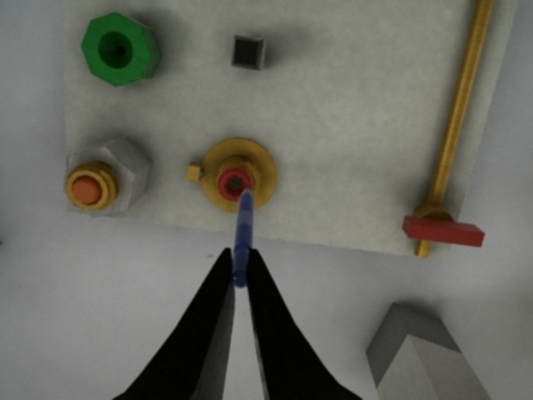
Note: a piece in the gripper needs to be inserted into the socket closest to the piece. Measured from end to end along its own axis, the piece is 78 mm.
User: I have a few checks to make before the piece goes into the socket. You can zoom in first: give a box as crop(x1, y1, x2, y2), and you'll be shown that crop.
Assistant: crop(190, 150, 300, 260)
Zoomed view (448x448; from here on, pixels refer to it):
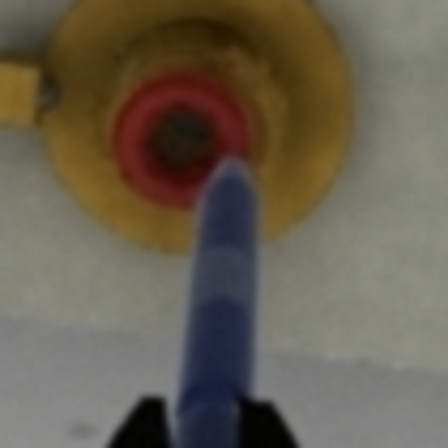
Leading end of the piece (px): (232, 167)
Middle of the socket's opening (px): (180, 145)
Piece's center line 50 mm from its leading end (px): (217, 371)
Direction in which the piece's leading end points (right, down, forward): [-0.01, -0.44, 0.90]
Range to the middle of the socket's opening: 22.4 cm
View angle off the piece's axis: 25°
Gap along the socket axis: 1.4 mm
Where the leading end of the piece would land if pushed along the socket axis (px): (233, 164)

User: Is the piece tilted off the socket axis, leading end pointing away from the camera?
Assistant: No

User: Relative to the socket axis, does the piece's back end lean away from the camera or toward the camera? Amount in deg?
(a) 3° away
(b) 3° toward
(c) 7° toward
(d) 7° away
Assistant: d

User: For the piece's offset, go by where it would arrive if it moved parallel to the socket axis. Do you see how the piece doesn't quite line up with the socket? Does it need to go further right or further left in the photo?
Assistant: It needs to go further left.

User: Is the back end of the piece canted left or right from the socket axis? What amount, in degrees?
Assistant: Right, 5°

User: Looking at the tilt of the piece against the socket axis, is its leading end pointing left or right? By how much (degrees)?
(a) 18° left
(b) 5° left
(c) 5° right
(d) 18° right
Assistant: b

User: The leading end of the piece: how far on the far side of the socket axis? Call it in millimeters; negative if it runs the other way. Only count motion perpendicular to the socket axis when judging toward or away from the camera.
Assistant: 0.1
